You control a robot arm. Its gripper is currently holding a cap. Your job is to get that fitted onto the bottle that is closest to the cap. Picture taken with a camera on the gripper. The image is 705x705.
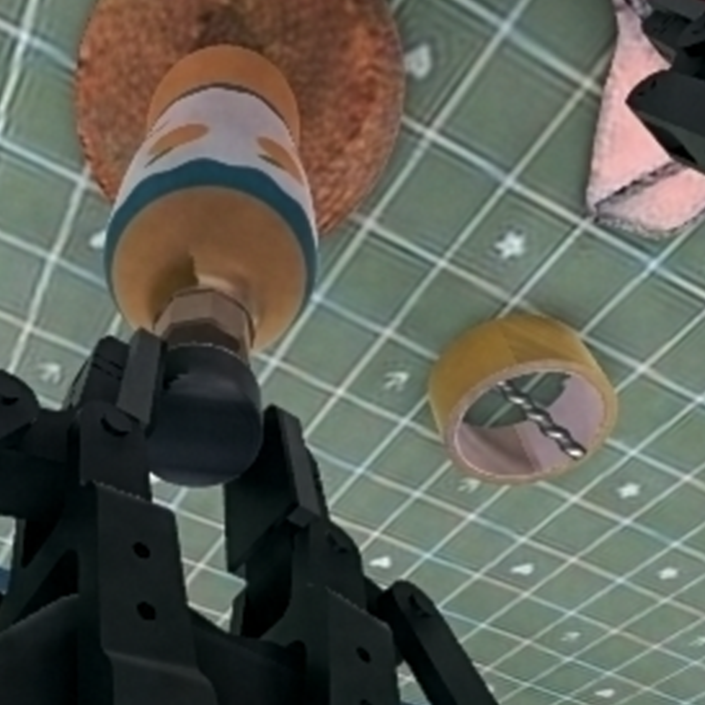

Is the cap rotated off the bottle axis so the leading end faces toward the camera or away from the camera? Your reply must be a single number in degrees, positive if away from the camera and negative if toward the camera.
4
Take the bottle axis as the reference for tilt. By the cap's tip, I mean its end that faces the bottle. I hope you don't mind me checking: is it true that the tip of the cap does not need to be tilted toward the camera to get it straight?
No
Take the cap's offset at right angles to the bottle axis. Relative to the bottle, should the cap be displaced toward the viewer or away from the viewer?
Toward the viewer
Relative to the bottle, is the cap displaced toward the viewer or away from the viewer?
Away from the viewer
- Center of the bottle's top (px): (200, 361)
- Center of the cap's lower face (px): (198, 395)
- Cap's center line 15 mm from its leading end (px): (194, 432)
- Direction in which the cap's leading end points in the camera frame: [0.06, -0.59, 0.80]
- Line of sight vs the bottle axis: 34 degrees
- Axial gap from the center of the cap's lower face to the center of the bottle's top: 7.3 mm
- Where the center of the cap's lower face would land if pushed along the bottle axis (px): (199, 377)
